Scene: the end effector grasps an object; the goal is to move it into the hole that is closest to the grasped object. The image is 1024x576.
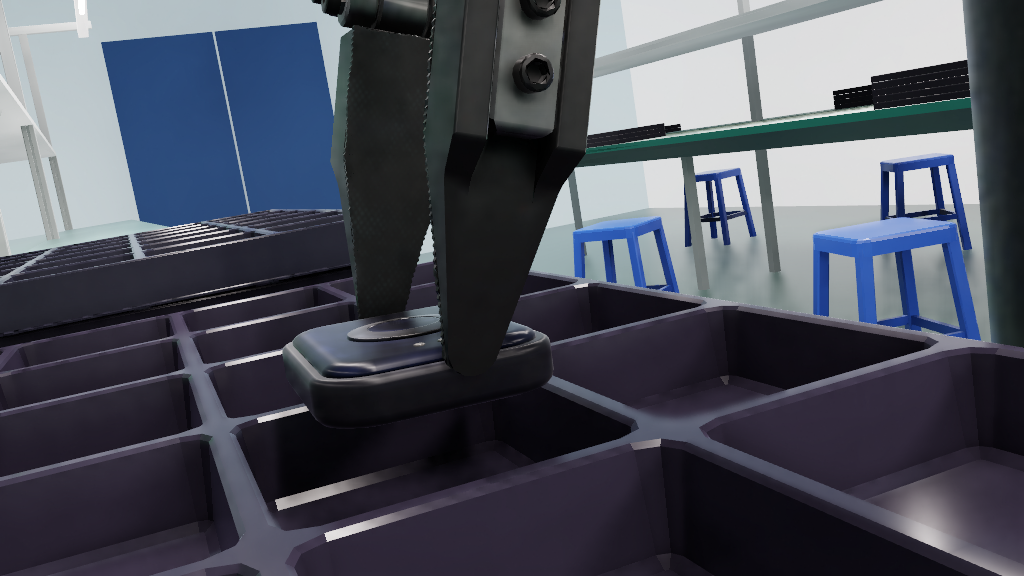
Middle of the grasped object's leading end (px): [412, 383]
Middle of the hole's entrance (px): [412, 426]
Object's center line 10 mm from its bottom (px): [404, 327]
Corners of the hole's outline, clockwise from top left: [228, 425], [492, 360], [650, 428], [277, 537]
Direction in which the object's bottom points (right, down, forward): [0.13, 0.98, 0.13]
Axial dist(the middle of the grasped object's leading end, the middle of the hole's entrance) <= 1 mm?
No
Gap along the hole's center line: 7.1 mm
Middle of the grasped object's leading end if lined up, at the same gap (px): [405, 387]
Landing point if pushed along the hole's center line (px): [419, 421]
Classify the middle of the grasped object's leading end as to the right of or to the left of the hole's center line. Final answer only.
Right
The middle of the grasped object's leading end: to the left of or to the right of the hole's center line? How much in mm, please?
Right, 1.4 mm
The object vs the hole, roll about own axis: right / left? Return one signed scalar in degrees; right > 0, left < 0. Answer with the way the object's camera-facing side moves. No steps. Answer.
-1
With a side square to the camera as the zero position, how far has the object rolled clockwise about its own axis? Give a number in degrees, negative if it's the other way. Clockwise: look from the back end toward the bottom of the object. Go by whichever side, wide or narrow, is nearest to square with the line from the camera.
-13
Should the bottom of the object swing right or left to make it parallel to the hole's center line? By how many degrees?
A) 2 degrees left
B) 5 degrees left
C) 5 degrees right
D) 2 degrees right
D
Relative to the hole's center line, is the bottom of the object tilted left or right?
Left
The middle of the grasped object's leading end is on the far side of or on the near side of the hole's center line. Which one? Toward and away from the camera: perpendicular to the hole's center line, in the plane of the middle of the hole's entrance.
Far side
